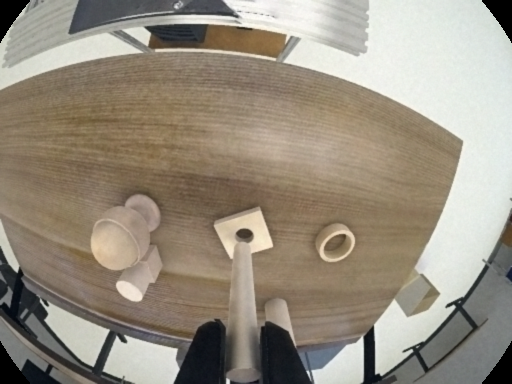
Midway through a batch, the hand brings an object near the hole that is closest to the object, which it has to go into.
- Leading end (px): (242, 249)
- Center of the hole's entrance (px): (244, 236)
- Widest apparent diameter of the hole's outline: 18 px
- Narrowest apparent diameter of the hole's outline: 15 px
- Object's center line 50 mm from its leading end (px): (243, 283)
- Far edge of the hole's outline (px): (244, 243)
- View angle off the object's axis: 27°
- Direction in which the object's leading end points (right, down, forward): [-0.07, -0.19, 0.98]
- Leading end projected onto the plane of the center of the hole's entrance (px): (242, 238)
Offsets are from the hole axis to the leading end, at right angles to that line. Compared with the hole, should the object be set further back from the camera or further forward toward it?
Further forward
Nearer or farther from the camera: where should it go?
nearer
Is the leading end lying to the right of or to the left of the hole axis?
Left
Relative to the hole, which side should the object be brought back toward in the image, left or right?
Right
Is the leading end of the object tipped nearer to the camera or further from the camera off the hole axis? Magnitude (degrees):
Further, 10°
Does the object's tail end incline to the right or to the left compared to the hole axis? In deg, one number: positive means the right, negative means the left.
+1
